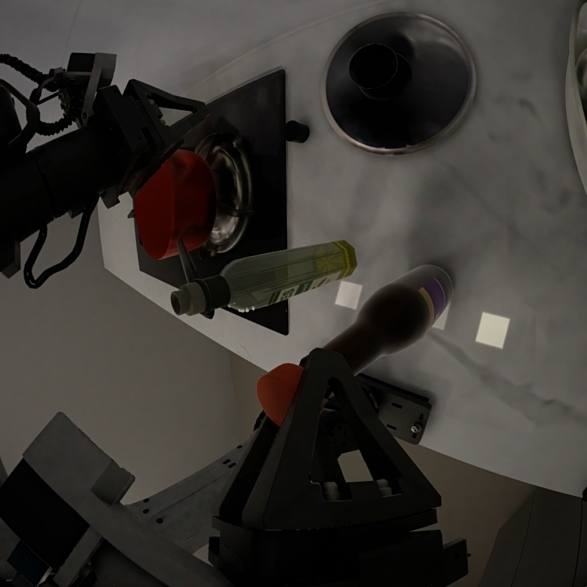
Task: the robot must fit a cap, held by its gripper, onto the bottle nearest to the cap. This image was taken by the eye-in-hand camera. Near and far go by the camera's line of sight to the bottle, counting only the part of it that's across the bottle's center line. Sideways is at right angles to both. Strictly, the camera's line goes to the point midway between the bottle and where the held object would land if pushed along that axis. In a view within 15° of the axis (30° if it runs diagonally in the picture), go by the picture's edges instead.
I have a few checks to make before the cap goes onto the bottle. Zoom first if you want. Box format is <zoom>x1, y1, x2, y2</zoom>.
<zoom>240, 290, 380, 430</zoom>
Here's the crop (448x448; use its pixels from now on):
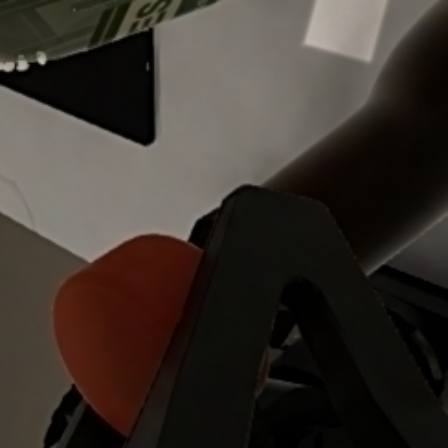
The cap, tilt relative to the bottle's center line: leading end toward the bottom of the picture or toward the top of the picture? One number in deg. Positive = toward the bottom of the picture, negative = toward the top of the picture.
-2
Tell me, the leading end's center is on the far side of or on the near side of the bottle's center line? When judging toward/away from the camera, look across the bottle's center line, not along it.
near side
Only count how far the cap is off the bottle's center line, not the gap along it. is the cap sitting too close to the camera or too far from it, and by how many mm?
too close to the camera, 7 mm
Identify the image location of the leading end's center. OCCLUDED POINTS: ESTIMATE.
(189, 320)
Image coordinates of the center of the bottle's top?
(237, 284)
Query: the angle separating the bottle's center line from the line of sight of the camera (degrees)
50°
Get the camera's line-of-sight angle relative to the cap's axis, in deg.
54°
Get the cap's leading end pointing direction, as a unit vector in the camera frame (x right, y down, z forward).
[0.66, -0.28, 0.70]
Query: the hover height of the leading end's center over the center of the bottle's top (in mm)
17 mm
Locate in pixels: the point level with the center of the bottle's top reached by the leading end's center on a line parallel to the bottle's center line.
(261, 269)
